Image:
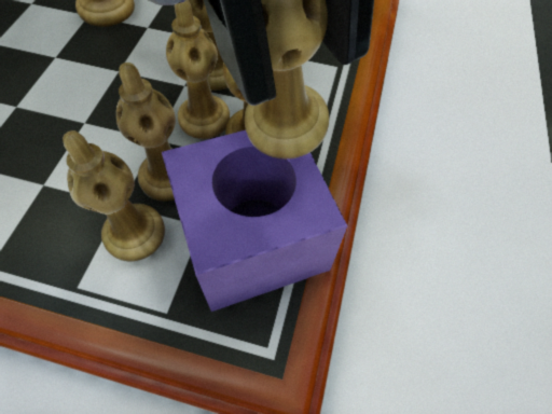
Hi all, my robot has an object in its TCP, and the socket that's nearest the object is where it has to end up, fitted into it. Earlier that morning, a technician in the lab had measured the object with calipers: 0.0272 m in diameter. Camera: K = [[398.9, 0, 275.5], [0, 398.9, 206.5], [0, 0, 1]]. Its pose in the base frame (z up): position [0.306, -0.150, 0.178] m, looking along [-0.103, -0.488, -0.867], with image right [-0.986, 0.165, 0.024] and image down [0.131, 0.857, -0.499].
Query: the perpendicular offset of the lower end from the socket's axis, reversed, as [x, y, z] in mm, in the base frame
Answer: [12.3, 7.0, 0.0]
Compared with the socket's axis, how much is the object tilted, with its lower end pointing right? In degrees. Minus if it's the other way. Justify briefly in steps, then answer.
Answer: Lower end at (286, 125)
30 mm back along its center line: (282, 57)
If it were straight, that would be at (292, 48)
The difference has a component of 10.1 px left
At about 3.82 px/mm, that's 10.1 / 3.82 = 2.6 mm
Its back end leans asin(2.6 / 30) = 5° that way, so its lower end points right
Answer: 5
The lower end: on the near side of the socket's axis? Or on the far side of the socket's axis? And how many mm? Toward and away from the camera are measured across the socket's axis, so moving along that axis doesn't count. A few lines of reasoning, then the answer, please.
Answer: Lower end at (286, 125), socket at (254, 179)
Gap along the axis ≈ 19.4 mm
Pushed straight in, it lands at (284, 160)
Its miss has a component of 20.1 px to the far side
Scale that way ≈ 2.25 px/mm
Offset = 20.1 / 2.25 = 8.9 mm
Answer: Far side, 8.9 mm
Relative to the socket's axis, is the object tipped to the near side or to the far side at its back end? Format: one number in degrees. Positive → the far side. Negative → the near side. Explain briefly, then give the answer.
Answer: If it were straight, the object would be seen about 42° from end-on
It's seen about 35° from end-on
Its back end leans 42 - 35 = 7° to the near side, so its lower end points to the far side
Answer: -7
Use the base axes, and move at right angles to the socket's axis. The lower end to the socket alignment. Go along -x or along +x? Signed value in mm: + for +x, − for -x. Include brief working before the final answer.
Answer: Move right ≈ -10.9 mm, along [-0.99, 0.17, 0.00]
Move to the far side ≈ -9.0 mm, along [-0.17, -0.99, 0.00]
x: -10.9 × -0.99 + -9.0 × -0.17 = 12.3 mm
Answer: 12.3
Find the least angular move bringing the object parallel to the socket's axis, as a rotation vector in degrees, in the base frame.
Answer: [6, -6, 0]
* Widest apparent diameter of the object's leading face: 82 px
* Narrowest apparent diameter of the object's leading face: 68 px
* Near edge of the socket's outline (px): (252, 216)
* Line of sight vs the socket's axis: 34 deg
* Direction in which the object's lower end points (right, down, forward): [0.07, 0.39, 0.92]
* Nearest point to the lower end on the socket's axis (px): (252, 145)
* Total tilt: 8 deg
